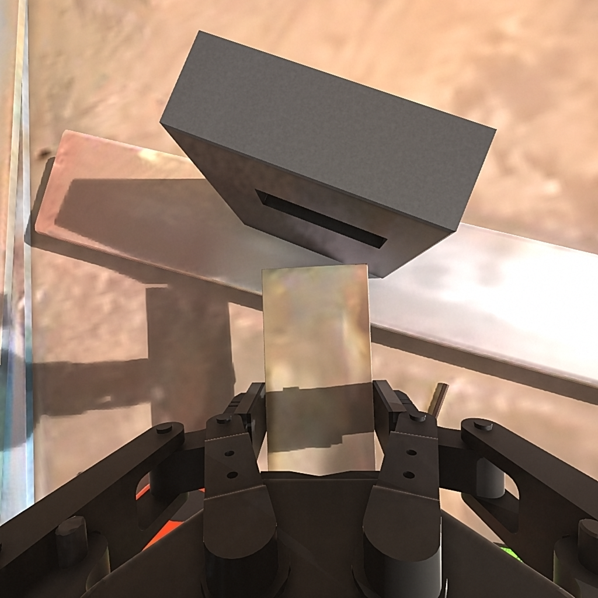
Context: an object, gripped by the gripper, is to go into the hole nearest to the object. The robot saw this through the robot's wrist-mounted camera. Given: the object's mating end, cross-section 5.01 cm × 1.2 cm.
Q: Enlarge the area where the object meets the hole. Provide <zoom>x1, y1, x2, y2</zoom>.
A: <zoom>190, 140, 560, 510</zoom>
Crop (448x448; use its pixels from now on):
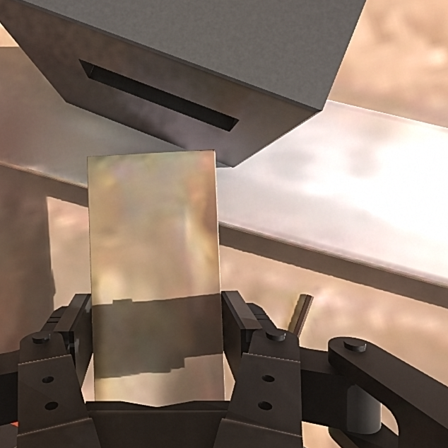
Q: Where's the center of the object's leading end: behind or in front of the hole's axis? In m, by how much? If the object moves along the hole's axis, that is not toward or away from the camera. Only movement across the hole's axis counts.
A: 0.0244 m behind
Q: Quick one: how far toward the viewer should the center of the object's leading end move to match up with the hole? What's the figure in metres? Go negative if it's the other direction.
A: +0.0244
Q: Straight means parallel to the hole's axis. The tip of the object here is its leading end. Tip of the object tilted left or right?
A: Left
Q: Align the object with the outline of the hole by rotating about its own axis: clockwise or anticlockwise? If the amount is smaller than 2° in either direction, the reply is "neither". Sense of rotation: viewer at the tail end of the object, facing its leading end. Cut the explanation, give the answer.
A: neither
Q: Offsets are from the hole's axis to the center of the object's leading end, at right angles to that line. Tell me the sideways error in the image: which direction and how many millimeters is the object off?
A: Right, 5.7 mm
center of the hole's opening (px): x=157, y=96
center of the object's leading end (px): x=150, y=154
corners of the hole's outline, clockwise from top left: x=78, y=58, x=239, y=119, x=229, y=132, x=88, y=77
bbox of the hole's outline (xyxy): [78, 58, 239, 132]
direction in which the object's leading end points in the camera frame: [-0.05, -1.00, 0.03]
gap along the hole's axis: 0.0156 m
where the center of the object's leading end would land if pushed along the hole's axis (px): x=165, y=119
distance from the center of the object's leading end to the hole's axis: 0.0251 m
